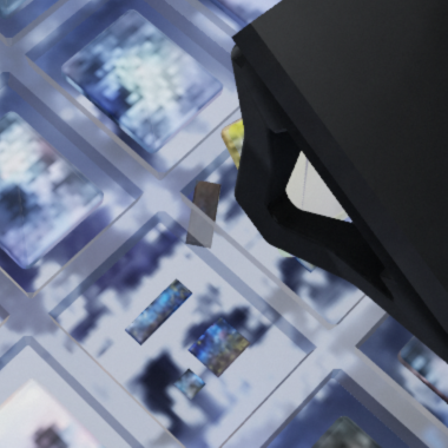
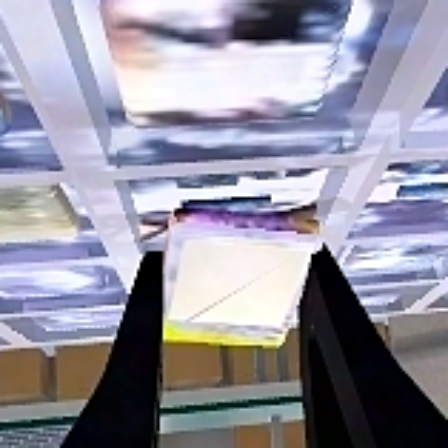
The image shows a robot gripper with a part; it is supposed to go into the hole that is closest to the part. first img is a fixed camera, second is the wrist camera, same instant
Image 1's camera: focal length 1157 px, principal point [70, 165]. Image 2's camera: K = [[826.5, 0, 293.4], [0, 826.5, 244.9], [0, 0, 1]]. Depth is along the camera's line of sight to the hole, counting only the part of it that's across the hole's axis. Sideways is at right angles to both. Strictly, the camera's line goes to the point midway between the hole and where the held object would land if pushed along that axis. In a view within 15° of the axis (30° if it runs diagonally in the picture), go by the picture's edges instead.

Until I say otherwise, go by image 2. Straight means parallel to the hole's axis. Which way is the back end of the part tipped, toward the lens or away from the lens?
Toward the lens
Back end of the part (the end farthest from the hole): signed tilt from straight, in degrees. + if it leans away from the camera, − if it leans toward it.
-28°
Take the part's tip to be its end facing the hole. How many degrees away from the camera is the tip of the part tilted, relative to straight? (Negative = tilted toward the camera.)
28°
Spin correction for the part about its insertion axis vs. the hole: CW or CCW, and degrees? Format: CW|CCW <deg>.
CCW 12
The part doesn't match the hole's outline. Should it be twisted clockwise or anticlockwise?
anticlockwise
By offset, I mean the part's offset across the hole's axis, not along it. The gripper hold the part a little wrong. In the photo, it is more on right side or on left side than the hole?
Left side
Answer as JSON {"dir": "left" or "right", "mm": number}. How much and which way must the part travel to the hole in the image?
{"dir": "right", "mm": 0.8}
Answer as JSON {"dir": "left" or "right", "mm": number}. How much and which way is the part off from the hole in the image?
{"dir": "left", "mm": 0.8}
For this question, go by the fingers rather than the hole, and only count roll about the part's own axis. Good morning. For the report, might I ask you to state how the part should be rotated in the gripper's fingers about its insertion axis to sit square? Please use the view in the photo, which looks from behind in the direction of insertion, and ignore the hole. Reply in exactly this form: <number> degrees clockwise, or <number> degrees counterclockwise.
7 degrees counterclockwise
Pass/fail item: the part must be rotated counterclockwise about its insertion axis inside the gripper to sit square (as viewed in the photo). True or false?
True
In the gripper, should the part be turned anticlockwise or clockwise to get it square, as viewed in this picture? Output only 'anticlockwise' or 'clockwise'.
anticlockwise
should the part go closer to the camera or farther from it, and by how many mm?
closer to the camera, 6.8 mm
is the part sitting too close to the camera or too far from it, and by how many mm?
too far from the camera, 6.8 mm
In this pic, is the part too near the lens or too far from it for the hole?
Too far
